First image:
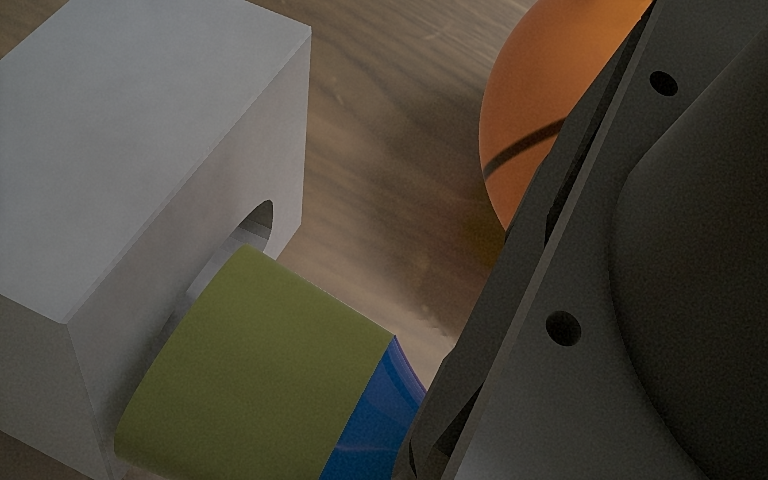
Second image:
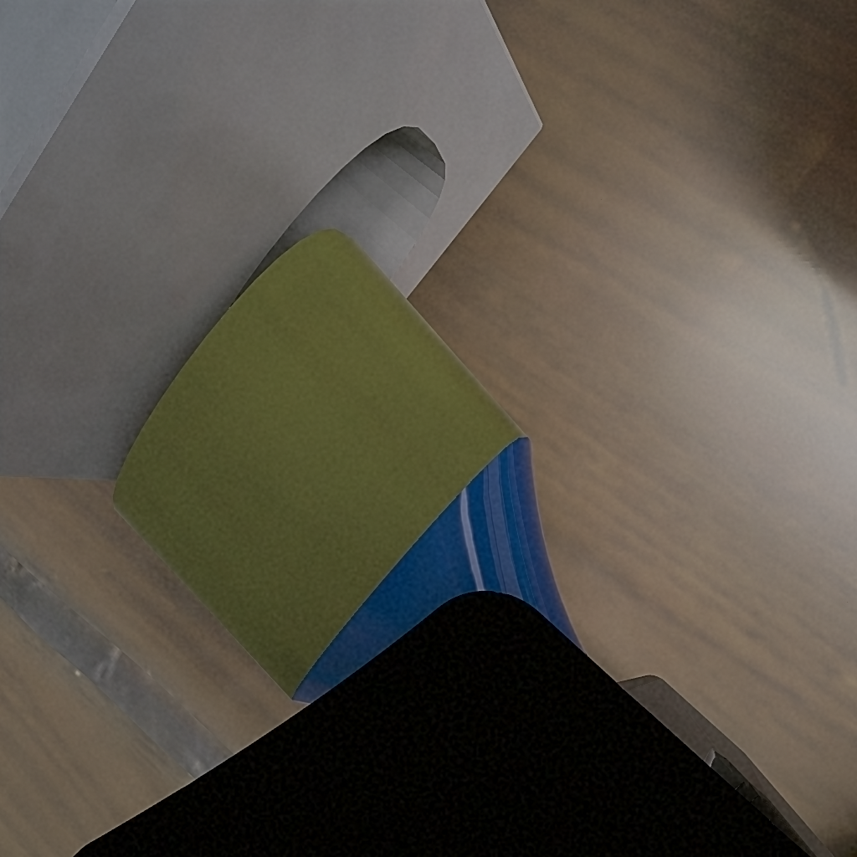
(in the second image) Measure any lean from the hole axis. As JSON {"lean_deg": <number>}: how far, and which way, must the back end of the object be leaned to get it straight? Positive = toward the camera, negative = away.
{"lean_deg": 3.0}
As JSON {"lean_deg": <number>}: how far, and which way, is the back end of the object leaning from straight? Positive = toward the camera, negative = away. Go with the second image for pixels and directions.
{"lean_deg": -3.0}
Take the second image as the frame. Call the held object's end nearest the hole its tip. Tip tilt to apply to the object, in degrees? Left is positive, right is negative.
-2.4°
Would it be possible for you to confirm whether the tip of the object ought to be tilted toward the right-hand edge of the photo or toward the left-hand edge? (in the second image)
It ought to be tilted toward the right-hand edge.
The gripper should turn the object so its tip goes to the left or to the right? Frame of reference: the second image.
So the tip goes to the right.
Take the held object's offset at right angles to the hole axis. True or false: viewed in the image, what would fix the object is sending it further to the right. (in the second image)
True
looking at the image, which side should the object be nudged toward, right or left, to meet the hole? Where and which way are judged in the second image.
right
